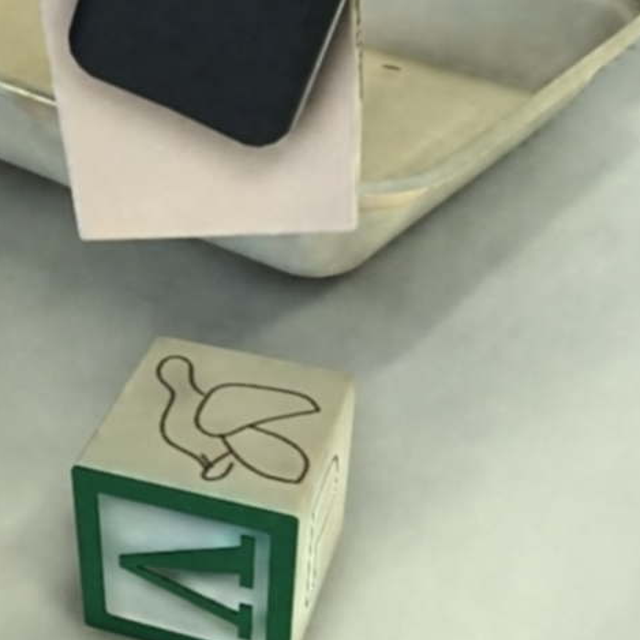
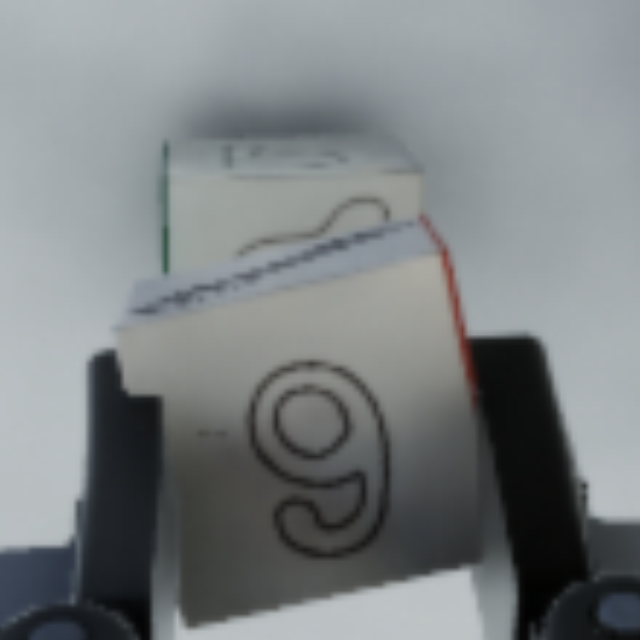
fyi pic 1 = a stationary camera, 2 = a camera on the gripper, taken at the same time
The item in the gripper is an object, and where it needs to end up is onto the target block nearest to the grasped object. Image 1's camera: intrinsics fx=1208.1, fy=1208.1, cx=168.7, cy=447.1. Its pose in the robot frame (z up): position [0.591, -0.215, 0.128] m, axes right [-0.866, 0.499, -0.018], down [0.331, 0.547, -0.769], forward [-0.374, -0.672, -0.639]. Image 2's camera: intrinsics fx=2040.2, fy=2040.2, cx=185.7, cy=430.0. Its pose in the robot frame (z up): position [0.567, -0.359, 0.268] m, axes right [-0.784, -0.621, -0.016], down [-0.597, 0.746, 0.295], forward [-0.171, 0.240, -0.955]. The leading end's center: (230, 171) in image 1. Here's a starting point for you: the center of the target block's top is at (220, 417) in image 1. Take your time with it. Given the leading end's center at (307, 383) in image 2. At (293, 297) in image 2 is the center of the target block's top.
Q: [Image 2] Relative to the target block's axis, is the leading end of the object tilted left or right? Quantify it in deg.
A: Right, 0.8 degrees
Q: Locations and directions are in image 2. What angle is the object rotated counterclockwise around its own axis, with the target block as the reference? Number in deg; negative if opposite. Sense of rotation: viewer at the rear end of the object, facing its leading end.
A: 12.2
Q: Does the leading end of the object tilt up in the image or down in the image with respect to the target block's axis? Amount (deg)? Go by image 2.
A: Down, 5.7 degrees
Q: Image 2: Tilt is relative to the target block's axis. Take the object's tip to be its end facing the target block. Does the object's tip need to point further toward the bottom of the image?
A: No
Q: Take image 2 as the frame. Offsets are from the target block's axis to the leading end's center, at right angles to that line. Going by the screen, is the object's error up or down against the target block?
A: The error is down on the screen.
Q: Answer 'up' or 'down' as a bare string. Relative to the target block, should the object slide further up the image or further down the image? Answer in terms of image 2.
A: up
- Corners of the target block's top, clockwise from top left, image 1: (156, 332), (360, 372), (299, 521), (67, 467)
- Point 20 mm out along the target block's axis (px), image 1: (222, 287)
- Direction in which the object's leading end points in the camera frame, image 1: [0.12, 0.78, 0.62]
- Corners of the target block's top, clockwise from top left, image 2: (158, 176), (426, 170), (424, 414), (165, 419)
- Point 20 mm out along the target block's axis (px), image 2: (299, 339)
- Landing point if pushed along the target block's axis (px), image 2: (295, 303)
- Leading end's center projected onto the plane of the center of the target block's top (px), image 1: (226, 417)
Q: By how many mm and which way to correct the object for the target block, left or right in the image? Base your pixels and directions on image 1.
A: 0.8 mm left
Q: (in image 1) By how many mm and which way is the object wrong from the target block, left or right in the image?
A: 0.8 mm right
